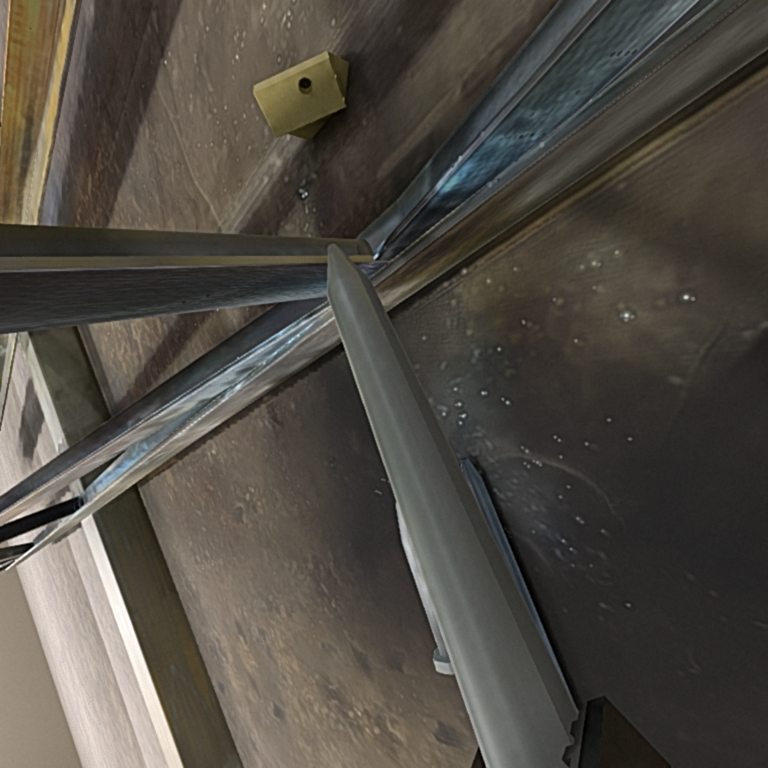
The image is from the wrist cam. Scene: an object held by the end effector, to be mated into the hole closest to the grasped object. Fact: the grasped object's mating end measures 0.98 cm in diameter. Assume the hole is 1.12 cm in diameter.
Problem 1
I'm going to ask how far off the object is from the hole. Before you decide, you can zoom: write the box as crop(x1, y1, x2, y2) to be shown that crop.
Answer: crop(120, 50, 470, 400)
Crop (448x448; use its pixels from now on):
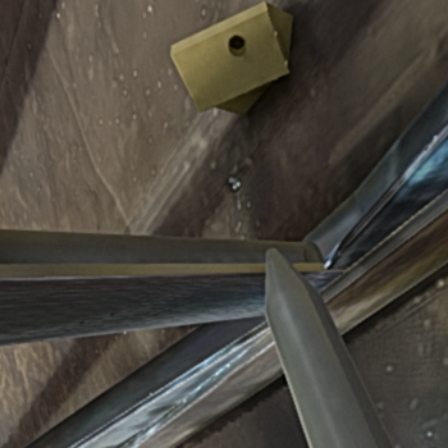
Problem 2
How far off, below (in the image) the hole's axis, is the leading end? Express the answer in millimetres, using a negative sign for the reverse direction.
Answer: +0.3
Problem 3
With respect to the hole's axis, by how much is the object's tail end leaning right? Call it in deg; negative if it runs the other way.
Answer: +7
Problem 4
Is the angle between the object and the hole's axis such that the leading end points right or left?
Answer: left
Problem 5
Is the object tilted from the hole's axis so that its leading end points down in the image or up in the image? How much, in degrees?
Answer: down, 3°
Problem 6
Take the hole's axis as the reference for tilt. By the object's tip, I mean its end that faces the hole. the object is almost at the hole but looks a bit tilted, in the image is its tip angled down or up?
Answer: its tip is angled down.
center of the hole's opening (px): [237, 46]
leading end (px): [271, 252]
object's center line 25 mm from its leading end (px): [288, 292]
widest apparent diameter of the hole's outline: 22 px
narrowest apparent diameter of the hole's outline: 18 px
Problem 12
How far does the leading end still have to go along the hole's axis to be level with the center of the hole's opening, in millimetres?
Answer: Unclear from nearly end-on: about 198 to 238 mm. A look from the side would help.
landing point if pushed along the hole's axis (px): [238, 46]
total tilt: 7°
